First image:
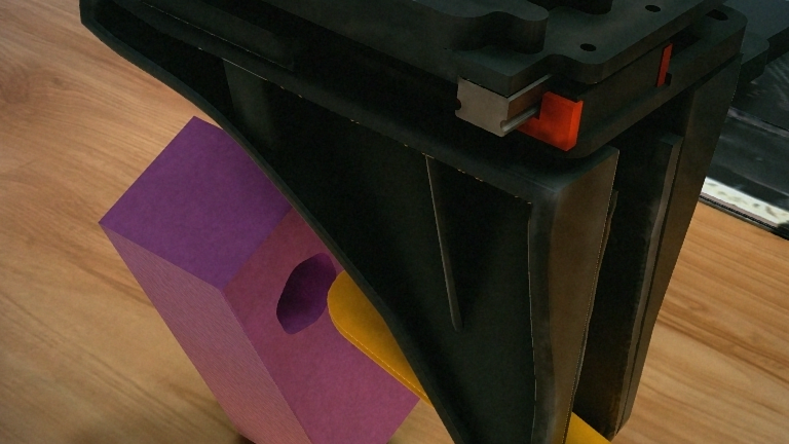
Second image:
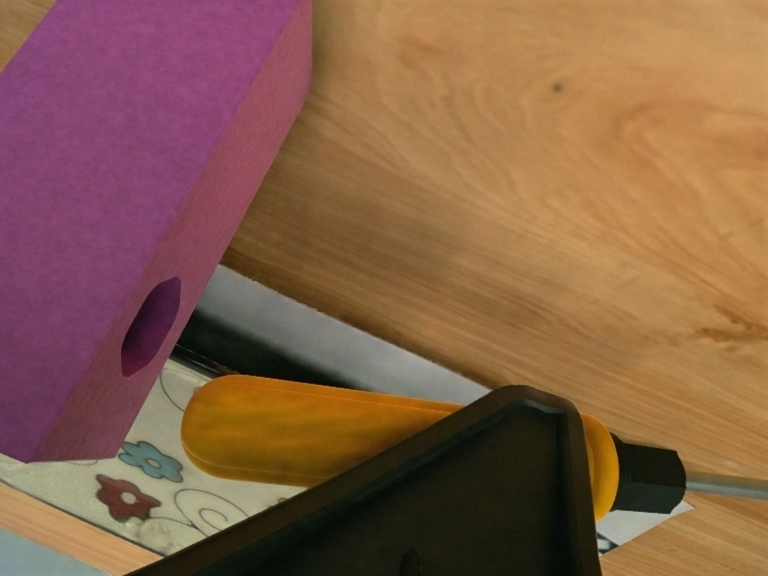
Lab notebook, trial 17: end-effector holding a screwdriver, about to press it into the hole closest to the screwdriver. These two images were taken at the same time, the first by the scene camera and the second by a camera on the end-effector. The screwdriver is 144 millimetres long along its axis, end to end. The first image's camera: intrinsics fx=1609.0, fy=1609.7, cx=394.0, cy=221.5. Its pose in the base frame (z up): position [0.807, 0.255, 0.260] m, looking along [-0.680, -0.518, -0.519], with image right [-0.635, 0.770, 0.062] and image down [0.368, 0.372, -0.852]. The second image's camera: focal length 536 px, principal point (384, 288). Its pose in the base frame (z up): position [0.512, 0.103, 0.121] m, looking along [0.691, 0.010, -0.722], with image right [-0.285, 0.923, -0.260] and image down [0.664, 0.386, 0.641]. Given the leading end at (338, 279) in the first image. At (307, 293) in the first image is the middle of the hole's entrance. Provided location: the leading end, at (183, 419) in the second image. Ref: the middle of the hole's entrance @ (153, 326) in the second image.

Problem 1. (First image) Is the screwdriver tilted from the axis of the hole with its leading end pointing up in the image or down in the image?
up
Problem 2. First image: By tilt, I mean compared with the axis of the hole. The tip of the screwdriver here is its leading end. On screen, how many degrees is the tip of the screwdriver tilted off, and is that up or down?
10°, up
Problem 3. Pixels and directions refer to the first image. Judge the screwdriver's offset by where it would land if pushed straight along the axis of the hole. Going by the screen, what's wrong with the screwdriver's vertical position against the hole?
It's high
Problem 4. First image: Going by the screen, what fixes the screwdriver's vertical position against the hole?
Bring it lower
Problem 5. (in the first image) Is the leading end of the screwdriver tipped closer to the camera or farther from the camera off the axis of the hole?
closer
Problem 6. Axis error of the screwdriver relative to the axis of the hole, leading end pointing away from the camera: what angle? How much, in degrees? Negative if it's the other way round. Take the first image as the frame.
-12
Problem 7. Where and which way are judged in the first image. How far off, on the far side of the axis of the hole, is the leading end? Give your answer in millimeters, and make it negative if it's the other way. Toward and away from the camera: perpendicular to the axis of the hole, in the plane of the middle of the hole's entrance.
-10.8
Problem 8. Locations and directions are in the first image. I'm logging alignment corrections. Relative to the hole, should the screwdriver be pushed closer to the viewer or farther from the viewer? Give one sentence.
It should be pushed farther from the viewer.
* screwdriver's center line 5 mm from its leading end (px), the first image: (357, 294)
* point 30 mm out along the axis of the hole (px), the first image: (416, 352)
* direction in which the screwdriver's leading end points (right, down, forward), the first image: [-0.75, -0.57, 0.33]
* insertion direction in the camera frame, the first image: [-0.77, -0.37, 0.52]
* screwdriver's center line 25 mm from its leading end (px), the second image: (334, 437)
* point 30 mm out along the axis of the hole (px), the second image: (313, 392)
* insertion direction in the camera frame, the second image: [-0.92, -0.39, -0.01]
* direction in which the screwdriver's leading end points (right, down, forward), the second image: [-0.97, -0.17, -0.17]
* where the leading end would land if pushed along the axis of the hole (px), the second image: (113, 390)
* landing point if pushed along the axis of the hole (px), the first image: (294, 256)
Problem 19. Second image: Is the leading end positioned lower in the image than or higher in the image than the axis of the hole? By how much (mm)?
12.0 mm lower
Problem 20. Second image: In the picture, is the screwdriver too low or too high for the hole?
It's too low in the picture.
